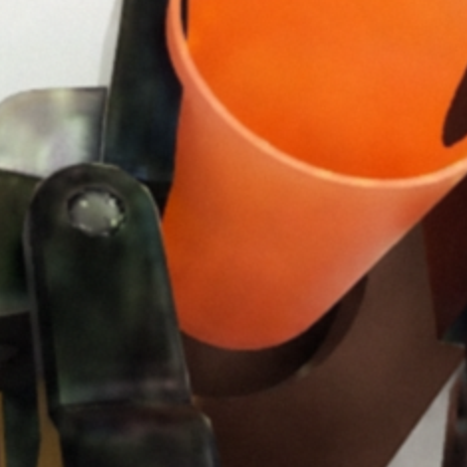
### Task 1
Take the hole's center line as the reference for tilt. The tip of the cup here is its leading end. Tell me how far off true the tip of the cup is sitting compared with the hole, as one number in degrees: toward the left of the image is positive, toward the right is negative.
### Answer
12°
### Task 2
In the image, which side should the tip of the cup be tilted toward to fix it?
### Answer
Right
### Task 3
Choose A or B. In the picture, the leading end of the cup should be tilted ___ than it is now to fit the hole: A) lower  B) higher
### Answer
B
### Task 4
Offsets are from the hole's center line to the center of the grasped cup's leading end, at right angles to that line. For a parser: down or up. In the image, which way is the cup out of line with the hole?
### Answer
down
